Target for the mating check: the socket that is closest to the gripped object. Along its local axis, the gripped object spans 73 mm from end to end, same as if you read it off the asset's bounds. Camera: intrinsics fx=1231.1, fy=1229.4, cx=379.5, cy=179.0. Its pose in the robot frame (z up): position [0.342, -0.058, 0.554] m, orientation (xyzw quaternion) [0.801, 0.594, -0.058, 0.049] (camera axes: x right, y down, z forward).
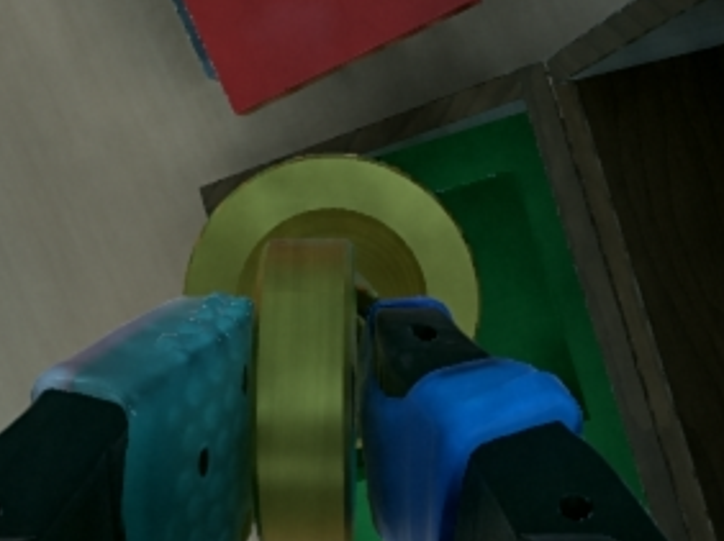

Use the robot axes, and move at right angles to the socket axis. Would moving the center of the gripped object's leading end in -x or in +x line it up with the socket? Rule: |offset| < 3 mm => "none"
+x
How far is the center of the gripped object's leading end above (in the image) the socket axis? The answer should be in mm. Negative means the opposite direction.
9.0
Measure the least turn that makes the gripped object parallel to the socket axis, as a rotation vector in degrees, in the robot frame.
[8, -5, 0]
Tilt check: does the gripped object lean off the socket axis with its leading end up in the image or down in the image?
Up
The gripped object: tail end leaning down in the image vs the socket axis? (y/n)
Yes
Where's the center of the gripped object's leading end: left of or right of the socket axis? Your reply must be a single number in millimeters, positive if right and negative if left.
-8.9
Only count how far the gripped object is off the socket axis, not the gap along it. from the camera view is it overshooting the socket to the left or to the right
to the left
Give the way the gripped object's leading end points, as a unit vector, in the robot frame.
[-0.09, -0.13, -0.99]
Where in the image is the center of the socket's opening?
(427, 329)
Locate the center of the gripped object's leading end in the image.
(333, 296)
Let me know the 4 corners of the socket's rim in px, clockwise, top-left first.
(268, 241), (514, 166), (591, 420), (341, 487)
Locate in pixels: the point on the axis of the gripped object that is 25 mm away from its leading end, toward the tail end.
(325, 328)
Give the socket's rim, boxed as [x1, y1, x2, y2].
[268, 166, 591, 487]
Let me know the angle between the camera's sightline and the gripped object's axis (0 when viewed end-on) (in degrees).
9
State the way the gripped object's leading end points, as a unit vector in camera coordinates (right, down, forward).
[0.00, -0.05, 1.00]
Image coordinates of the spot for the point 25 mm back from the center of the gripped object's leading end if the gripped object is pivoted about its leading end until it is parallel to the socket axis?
(293, 318)
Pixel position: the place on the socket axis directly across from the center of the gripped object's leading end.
(397, 363)
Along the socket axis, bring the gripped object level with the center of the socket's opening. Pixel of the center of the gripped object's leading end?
(374, 274)
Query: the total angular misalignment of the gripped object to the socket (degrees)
9
